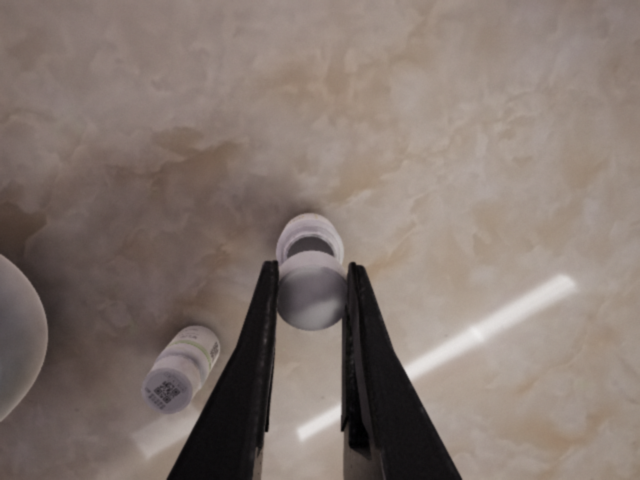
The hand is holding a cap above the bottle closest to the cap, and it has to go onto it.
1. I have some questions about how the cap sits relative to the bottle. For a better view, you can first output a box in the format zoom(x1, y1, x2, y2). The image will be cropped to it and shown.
zoom(240, 210, 390, 360)
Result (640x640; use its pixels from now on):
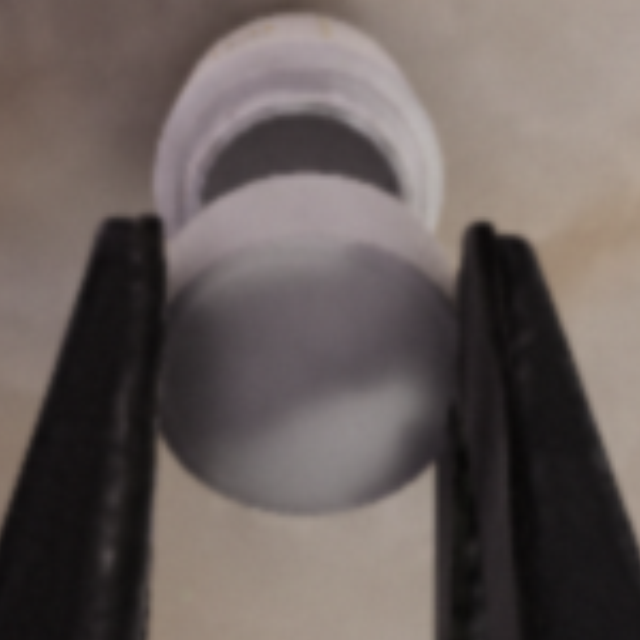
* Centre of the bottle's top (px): (301, 215)
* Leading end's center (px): (305, 311)
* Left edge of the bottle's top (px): (184, 216)
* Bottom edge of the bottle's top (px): (301, 327)
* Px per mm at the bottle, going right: 9.5
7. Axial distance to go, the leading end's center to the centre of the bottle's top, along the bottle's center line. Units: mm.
Hard to tell when looking along the axis: roughly 14 to 31 mm. A side view would settle it.
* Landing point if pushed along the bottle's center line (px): (303, 264)
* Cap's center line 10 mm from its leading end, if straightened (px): (307, 343)
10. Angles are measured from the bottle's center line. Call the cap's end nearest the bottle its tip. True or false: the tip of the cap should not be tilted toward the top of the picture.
True
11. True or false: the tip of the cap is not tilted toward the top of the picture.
False
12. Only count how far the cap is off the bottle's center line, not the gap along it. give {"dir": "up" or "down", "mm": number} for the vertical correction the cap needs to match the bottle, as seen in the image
{"dir": "up", "mm": 5.3}
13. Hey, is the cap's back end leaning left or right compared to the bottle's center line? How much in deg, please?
Right, 1 degree
